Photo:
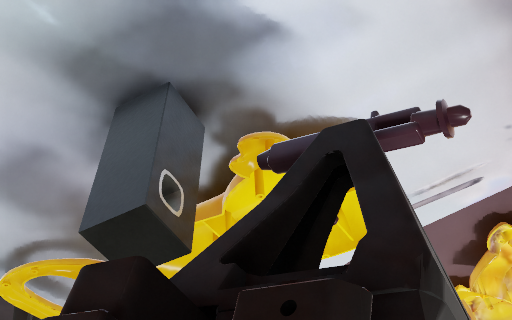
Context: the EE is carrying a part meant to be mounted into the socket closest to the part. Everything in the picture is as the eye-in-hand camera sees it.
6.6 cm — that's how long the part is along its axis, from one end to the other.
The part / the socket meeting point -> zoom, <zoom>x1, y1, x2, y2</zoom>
<zoom>120, 80, 340, 300</zoom>
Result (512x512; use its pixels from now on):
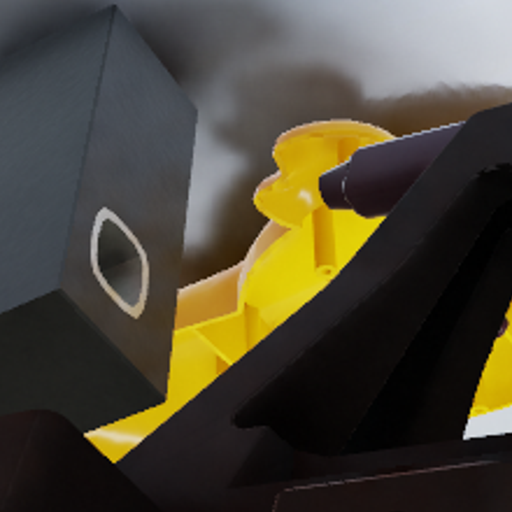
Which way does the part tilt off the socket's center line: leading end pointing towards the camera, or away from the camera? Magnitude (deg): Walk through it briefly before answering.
If it were straight, the part would be seen about 72° from end-on
It's seen about 61° from end-on
Its back end leans 72 - 61 = 11° towards the camera, so its leading end points away from the camera
Answer: 11° away
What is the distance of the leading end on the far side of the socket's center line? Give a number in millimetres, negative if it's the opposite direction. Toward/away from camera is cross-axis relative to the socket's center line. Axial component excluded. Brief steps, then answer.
Leading end at (328, 192), socket at (120, 262)
Gap along the axis ≈ 35.5 mm
Pushed straight in, it lands at (115, 281)
Its miss has a component of 11.6 px towards the camera
Scale that way ≈ 3.16 px/mm
Offset = 11.6 / 3.16 = 3.7 mm
Answer: -3.7
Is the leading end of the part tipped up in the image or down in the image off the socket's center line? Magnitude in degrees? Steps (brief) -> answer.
Leading end at (328, 192)
10 mm back along its center line: (391, 176)
If it were straight, that would be at (393, 164)
The difference has a component of 10.5 px down in the image
At about 7.4 px/mm, that's 10.5 / 7.4 = 1.4 mm
Its back end leans asin(1.4 / 10) = 8° that way, so its leading end points up in the image
Answer: 8° up
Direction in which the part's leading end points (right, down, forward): [-0.85, 0.20, 0.49]
